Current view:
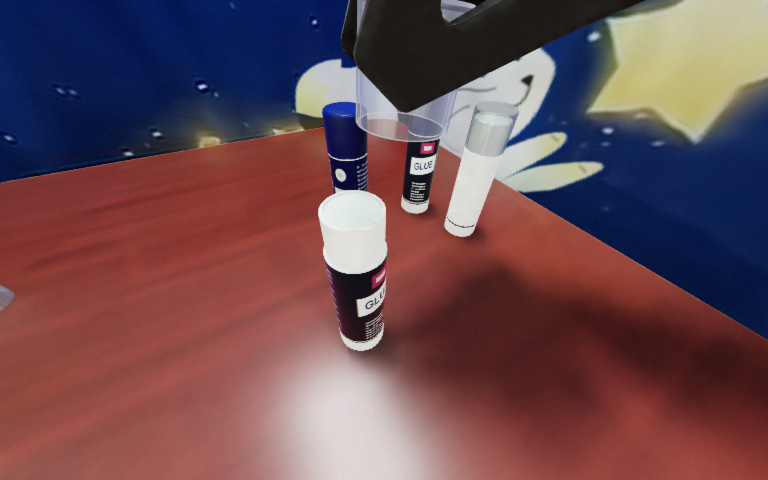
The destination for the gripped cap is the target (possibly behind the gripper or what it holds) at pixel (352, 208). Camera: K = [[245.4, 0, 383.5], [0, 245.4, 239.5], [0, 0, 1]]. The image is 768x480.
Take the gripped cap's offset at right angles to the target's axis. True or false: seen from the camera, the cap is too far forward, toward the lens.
False

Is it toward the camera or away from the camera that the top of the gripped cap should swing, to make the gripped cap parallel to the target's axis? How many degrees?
Toward, 3°

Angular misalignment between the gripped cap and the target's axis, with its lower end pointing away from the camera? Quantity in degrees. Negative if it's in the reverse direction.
-3

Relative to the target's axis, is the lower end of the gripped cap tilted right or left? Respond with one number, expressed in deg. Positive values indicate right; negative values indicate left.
-4

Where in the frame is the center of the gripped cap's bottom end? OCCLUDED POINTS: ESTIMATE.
(401, 124)

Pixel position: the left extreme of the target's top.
(318, 208)

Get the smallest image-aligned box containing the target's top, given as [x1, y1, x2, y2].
[318, 189, 386, 231]

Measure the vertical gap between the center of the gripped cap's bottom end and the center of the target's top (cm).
2.5 cm

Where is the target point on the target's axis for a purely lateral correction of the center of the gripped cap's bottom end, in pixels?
(346, 130)

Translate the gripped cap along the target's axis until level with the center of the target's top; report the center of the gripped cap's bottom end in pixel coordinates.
(395, 200)
